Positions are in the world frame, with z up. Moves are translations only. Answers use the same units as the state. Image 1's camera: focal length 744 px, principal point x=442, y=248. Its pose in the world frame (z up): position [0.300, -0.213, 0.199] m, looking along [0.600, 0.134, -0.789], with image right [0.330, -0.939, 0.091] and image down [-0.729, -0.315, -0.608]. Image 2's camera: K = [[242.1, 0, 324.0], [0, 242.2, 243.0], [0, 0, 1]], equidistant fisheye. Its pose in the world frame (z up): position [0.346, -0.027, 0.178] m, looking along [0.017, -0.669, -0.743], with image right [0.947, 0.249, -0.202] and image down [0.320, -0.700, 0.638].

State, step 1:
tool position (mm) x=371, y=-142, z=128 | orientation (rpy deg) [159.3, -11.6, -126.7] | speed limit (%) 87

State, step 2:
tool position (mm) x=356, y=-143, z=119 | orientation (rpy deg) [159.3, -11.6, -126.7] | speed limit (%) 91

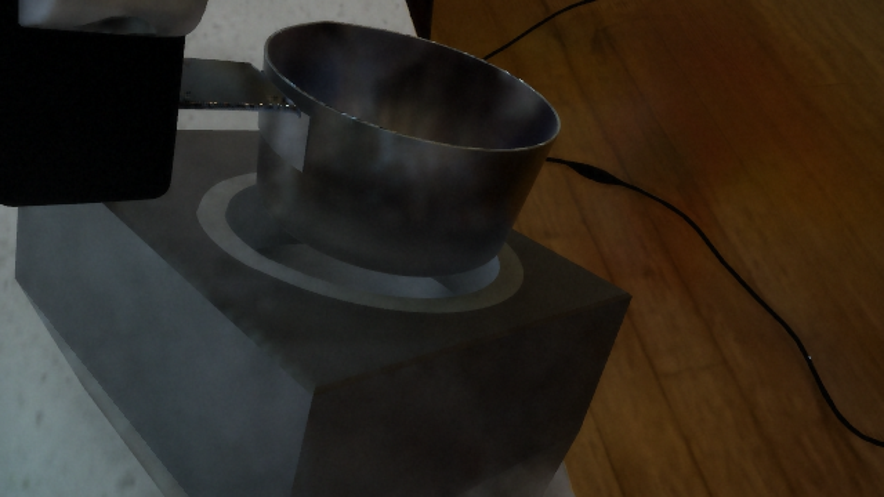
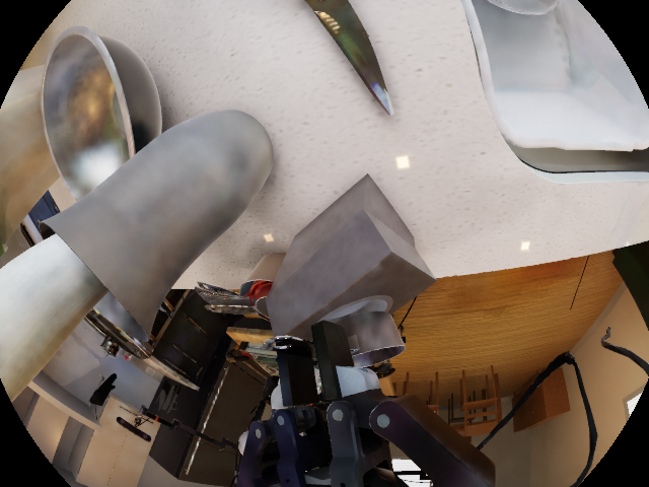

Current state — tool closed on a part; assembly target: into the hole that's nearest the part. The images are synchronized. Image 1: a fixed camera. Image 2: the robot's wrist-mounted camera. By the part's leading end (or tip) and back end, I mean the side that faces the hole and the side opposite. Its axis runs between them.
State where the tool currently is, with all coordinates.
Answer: x=356, y=-143, z=119
